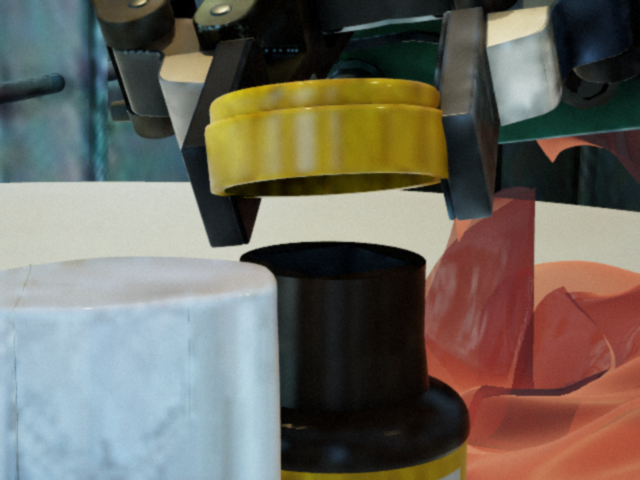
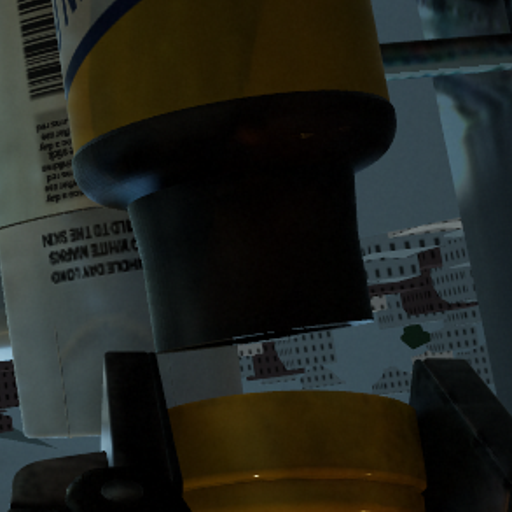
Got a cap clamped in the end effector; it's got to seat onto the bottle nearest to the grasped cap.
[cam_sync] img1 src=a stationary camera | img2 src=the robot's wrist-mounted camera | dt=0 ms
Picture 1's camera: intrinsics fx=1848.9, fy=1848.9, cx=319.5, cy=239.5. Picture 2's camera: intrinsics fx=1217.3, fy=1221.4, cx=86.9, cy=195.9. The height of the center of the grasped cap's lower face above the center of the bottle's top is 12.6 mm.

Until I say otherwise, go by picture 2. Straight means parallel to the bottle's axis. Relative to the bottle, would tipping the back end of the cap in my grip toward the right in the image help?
Yes
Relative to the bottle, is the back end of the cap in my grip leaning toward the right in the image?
No
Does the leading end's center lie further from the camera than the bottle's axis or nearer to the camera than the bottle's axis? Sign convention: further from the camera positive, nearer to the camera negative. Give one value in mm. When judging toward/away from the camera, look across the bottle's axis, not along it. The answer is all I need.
-0.2
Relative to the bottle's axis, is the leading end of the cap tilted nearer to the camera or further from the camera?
Further
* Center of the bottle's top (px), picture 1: (332, 259)
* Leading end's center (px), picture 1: (329, 185)
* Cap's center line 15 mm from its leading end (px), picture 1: (324, 96)
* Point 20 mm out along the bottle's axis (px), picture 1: (333, 141)
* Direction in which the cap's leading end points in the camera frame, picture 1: [0.06, 1.00, -0.06]
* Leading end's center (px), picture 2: (273, 426)
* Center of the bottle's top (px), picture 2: (263, 338)
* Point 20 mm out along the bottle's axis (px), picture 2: (286, 479)
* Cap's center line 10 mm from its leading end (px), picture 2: (280, 498)
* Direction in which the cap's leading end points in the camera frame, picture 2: [-0.02, -0.91, 0.41]
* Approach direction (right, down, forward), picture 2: [-0.14, -0.98, 0.16]
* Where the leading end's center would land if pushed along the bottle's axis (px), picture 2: (259, 338)
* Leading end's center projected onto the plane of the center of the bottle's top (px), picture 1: (329, 258)
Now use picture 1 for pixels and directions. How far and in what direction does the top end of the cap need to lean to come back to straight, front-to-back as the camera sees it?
15° toward the camera
